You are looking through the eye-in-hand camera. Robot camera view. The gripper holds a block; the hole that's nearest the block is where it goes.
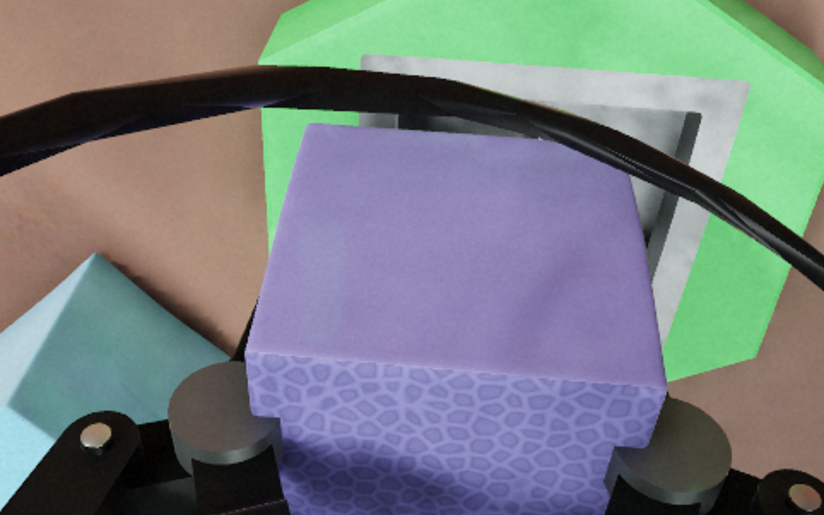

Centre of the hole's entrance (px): (529, 224)
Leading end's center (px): (451, 250)
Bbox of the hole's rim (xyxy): [386, 89, 703, 337]
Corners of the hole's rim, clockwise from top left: (396, 89), (703, 112), (641, 337), (386, 315)
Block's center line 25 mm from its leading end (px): (447, 335)
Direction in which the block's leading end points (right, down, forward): [0.08, -0.63, 0.77]
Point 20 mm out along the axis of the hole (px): (533, 278)
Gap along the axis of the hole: 16.9 mm
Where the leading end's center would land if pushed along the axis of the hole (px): (454, 206)
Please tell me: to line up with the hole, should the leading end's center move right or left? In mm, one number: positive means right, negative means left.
17.2
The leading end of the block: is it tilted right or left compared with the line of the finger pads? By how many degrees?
0 degrees
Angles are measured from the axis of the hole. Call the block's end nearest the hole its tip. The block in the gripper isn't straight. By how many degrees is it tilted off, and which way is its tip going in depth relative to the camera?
4°, tip toward the camera
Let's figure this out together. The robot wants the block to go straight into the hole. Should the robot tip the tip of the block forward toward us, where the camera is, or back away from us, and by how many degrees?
Back away from us, 4 degrees.
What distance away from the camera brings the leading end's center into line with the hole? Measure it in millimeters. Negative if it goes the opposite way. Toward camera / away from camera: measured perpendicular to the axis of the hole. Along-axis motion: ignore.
5.1
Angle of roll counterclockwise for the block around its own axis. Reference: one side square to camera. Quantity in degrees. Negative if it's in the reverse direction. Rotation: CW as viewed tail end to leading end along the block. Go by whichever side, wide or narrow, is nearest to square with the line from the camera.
-2
